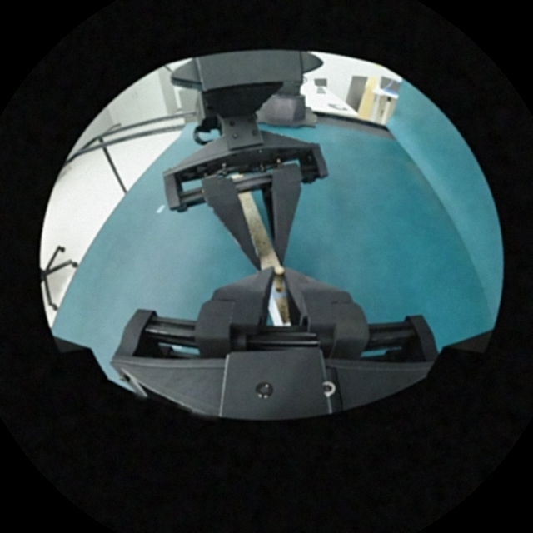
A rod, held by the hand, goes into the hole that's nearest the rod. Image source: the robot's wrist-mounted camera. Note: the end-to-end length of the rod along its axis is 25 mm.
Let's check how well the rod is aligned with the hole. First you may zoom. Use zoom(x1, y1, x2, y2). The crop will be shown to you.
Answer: zoom(240, 240, 340, 340)
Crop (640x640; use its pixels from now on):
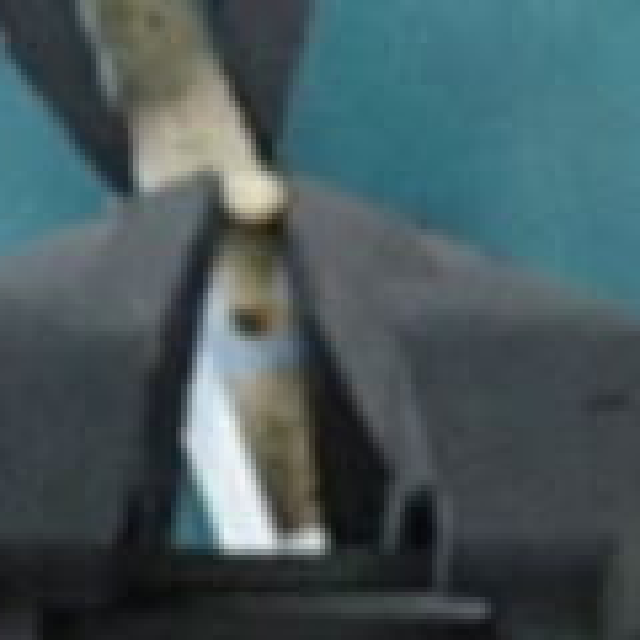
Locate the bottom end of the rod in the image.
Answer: [245, 289]
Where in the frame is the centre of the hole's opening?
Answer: [256, 314]
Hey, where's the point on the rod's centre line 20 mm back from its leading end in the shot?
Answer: [252, 216]
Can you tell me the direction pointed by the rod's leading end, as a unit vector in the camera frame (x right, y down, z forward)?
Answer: [0.00, 0.53, 0.85]
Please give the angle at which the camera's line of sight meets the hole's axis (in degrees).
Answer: 26.9 degrees
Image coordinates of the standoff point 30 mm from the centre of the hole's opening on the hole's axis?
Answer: [267, 202]
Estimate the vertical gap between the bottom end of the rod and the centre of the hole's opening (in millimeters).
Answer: 6 mm
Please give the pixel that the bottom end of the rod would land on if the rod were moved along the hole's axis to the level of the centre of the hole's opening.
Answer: [243, 308]
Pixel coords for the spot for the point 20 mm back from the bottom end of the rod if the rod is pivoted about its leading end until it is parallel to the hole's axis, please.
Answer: [251, 214]
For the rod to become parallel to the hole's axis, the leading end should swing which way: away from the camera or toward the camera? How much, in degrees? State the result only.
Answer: Toward, 0.8 degrees
